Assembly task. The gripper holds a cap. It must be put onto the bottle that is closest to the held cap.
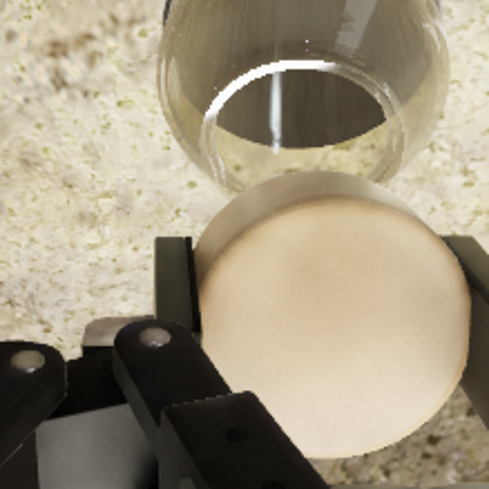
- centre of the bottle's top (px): (299, 148)
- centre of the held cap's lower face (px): (310, 288)
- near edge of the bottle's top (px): (297, 57)
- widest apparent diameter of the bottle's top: 205 px
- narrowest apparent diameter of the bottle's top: 166 px
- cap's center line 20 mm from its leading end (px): (331, 333)
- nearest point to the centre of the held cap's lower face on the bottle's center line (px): (300, 204)
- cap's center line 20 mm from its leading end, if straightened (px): (312, 365)
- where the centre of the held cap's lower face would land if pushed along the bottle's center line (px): (308, 227)
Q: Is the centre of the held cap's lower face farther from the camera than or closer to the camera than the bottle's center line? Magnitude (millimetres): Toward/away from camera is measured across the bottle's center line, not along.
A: farther, 20.8 mm
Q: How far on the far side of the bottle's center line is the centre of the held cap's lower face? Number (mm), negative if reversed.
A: 20.8
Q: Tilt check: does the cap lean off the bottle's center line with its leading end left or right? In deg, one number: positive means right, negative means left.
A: -9.7
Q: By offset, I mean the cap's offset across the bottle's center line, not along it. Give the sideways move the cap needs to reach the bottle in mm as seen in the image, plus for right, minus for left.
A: -1.6 mm
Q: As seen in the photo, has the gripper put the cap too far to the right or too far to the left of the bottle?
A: It has put it too far to the right.
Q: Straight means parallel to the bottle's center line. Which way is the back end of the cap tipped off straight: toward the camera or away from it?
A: The back end is tipped toward the camera.
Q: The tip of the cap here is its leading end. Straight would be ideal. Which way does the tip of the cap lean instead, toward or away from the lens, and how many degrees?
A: Away from the lens, 19.5°
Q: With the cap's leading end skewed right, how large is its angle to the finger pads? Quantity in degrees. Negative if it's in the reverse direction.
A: -0.2
